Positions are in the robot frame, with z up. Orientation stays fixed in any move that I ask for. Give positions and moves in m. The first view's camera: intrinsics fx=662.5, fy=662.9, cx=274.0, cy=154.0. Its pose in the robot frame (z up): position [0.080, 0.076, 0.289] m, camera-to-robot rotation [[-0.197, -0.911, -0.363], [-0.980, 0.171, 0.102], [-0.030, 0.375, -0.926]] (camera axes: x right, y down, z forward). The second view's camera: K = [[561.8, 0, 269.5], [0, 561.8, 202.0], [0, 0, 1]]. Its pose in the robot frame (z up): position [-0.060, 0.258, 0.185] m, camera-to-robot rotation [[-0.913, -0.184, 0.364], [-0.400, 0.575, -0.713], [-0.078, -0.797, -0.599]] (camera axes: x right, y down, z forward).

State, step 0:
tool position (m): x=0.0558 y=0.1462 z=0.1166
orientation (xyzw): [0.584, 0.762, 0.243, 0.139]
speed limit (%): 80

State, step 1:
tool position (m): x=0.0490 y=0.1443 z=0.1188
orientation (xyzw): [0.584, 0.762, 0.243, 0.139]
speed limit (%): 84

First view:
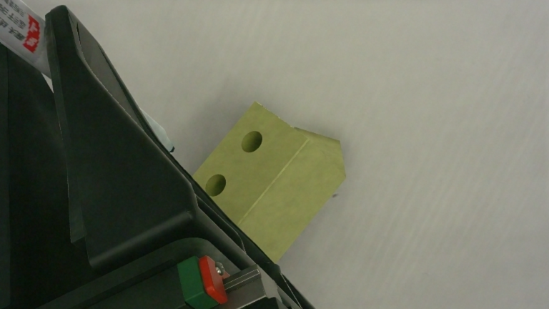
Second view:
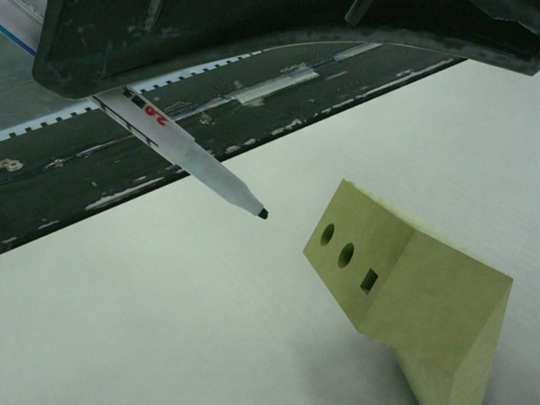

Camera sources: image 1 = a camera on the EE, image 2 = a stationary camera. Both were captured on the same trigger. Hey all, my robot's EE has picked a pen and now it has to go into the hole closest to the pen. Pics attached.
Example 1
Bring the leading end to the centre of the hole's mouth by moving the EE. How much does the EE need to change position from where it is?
x=-0.0226 y=-0.0083 z=-0.0165
